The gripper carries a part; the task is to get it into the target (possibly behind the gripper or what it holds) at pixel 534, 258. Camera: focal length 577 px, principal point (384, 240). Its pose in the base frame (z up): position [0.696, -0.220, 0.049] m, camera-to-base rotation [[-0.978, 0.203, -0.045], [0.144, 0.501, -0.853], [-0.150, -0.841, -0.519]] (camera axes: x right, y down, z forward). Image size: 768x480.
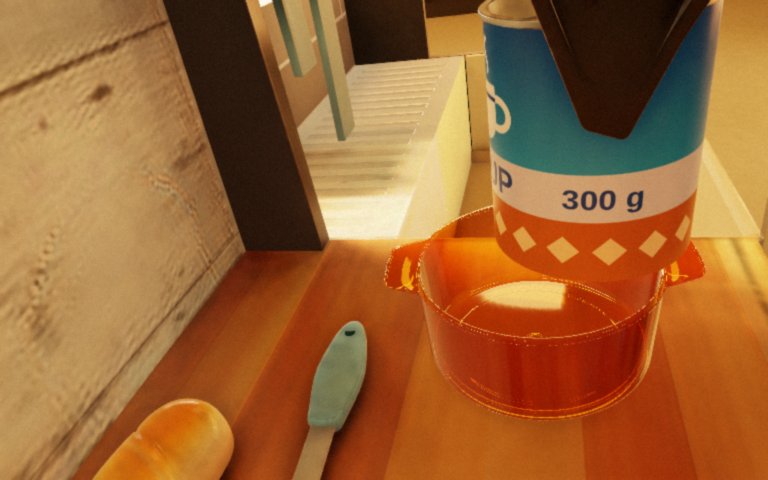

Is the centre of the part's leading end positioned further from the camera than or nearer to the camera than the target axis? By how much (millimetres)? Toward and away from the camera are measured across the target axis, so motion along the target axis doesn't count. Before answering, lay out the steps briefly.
Leading end at (587, 229), target at (534, 258)
Gap along the axis ≈ 2.5 mm
Pushed straight in, it lands at (587, 235)
Its miss has a component of 24.0 px further from the camera
Scale that way ≈ 1.56 px/mm
Offset = 24.0 / 1.56 = 15.4 mm
=> 15.4 mm further
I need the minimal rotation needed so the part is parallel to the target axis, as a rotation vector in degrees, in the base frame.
[-1, 0, 0]
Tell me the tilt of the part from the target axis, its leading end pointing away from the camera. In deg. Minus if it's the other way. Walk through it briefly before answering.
If it were straight, the part would be seen about 58° from end-on
It's seen about 59° from end-on
Its back end leans 59 - 58 = 1° further from the camera, so its leading end points nearer to the camera
=> -1
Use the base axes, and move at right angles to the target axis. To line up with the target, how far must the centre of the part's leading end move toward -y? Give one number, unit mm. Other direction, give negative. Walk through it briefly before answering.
Move to the right ≈ -17.8 mm, along [-0.92, 0.39, 0.00]
Move further from the camera ≈ -15.4 mm, along [-0.39, -0.92, 0.00]
y: -17.8 × 0.39 + -15.4 × -0.92 = 7.2 mm
=> -7.2
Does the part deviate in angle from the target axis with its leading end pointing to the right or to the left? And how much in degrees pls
0°
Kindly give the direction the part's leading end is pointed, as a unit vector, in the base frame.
[0.01, 0.02, -1.00]
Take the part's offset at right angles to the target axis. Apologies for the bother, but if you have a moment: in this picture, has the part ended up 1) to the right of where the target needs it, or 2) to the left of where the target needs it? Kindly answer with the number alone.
1
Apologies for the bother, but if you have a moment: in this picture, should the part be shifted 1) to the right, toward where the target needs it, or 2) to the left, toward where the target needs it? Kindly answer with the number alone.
2
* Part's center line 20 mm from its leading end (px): (589, 178)
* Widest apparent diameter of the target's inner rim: 241 px
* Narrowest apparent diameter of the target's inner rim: 134 px
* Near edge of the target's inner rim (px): (528, 337)
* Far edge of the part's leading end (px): (585, 188)
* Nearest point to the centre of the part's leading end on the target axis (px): (534, 252)
